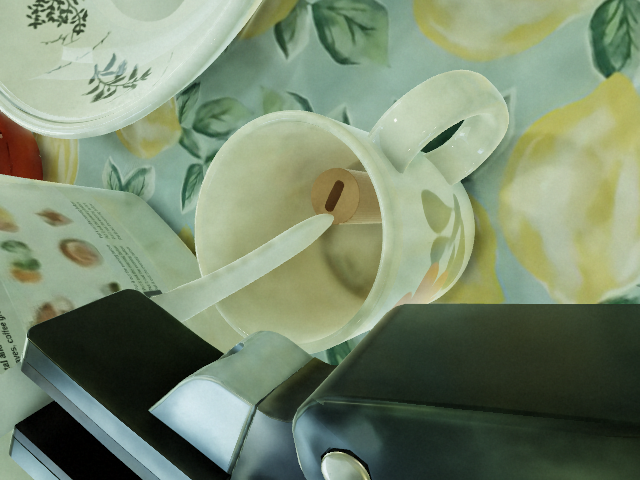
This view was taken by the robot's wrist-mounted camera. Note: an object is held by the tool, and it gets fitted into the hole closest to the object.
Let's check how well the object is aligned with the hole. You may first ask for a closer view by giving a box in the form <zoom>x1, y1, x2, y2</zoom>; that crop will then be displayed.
<zoom>250, 150, 380, 280</zoom>
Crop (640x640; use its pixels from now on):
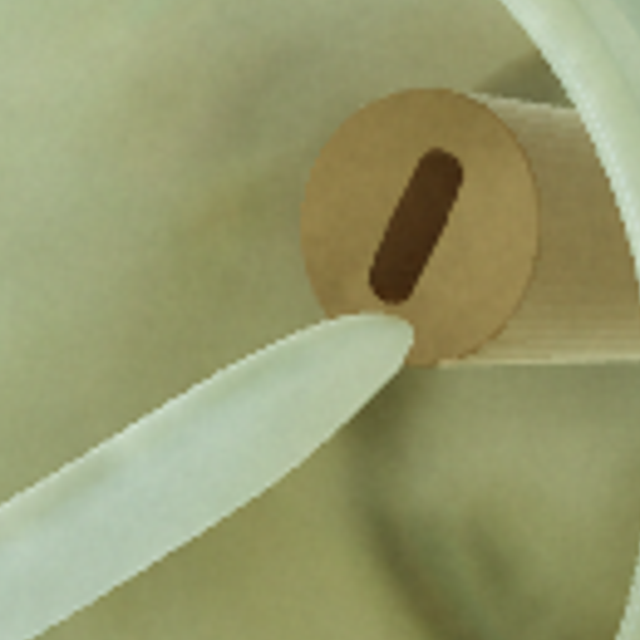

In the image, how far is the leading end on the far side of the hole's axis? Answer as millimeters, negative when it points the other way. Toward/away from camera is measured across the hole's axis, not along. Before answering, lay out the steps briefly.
Leading end at (402, 338), hole at (415, 227)
Gap along the axis ≈ 8.7 mm
Pushed straight in, it lands at (456, 337)
Its miss has a component of 43.8 px to the near side
Scale that way ≈ 10.43 px/mm
Offset = 43.8 / 10.43 = 4.2 mm
=> -4.2

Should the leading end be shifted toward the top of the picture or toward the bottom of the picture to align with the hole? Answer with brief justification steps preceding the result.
Leading end at (402, 338), hole at (415, 227)
Gap along the axis ≈ 8.7 mm
Pushed straight in, it lands at (456, 337)
Its miss has a component of 109.0 px toward the bottom of the picture
Scale that way ≈ 12.04 px/mm
Offset = 109.0 / 12.04 = 9.1 mm
=> up

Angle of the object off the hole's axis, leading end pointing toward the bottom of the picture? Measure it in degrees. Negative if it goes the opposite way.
-12

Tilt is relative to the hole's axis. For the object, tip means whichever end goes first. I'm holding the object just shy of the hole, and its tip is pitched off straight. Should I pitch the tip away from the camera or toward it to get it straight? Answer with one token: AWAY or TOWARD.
TOWARD
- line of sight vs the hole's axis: 30 deg
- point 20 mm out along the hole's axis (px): (283, 218)
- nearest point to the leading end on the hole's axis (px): (360, 223)
